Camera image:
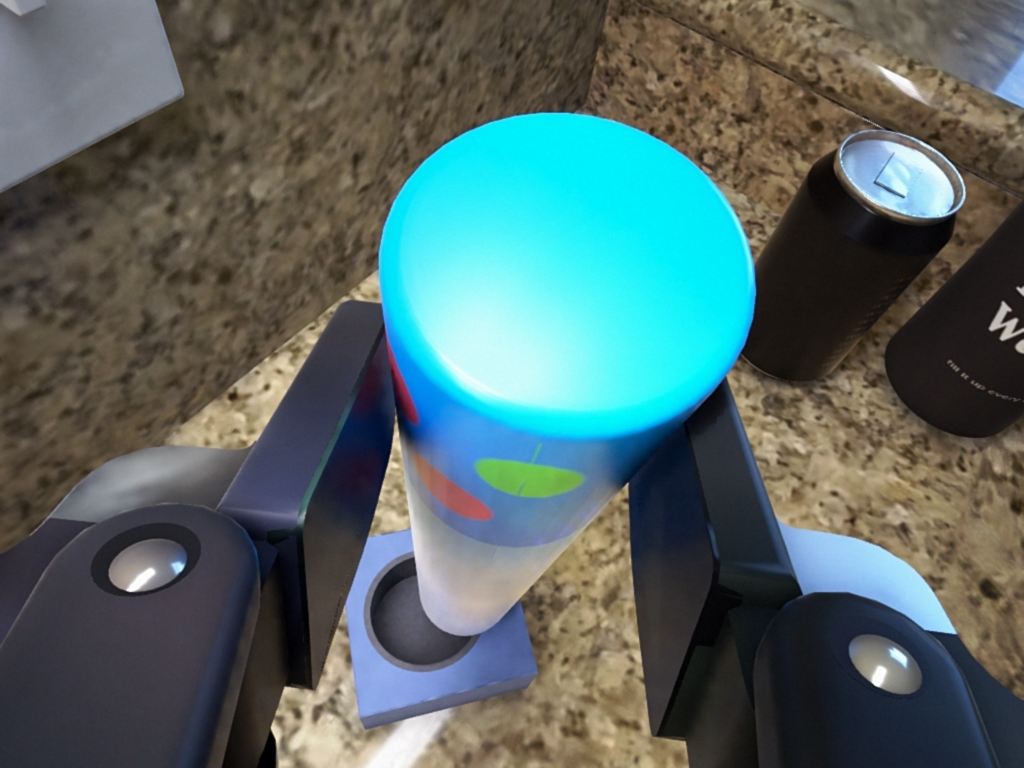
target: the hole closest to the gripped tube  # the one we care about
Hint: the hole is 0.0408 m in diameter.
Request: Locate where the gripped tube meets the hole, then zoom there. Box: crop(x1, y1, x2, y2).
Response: crop(230, 328, 670, 768)
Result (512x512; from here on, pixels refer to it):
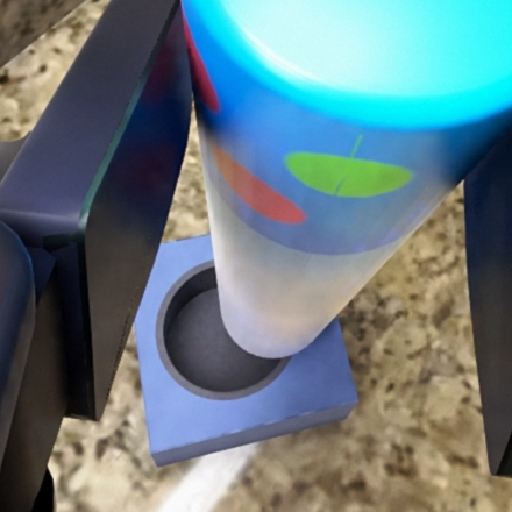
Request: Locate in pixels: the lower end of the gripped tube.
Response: [274, 302]
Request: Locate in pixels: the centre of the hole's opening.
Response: [227, 325]
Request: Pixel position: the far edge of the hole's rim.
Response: [235, 264]
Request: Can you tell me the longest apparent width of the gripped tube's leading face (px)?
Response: 110
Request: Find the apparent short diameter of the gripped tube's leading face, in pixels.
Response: 106
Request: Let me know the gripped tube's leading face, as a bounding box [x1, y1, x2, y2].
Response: [220, 248, 327, 358]
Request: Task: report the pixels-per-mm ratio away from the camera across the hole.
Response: 3.2
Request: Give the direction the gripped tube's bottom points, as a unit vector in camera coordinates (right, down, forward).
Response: [-0.09, 0.40, 0.91]
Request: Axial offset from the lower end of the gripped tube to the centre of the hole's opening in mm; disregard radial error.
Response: Unclear when looking along the axis: about 0 to 23 mm. A side view would help.
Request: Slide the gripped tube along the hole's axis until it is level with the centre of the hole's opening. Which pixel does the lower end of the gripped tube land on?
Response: [273, 307]
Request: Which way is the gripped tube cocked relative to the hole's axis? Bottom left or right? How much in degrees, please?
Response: 1° right
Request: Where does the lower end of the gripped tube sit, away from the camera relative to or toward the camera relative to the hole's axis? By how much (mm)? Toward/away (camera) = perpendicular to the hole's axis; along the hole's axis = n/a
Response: 7.3 mm away
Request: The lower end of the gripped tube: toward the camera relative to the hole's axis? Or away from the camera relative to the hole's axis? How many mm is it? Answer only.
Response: 7.3 mm away
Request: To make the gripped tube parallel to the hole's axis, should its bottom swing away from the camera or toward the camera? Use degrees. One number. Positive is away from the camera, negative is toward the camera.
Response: -9
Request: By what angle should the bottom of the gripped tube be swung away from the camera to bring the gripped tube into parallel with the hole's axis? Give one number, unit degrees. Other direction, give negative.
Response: -9
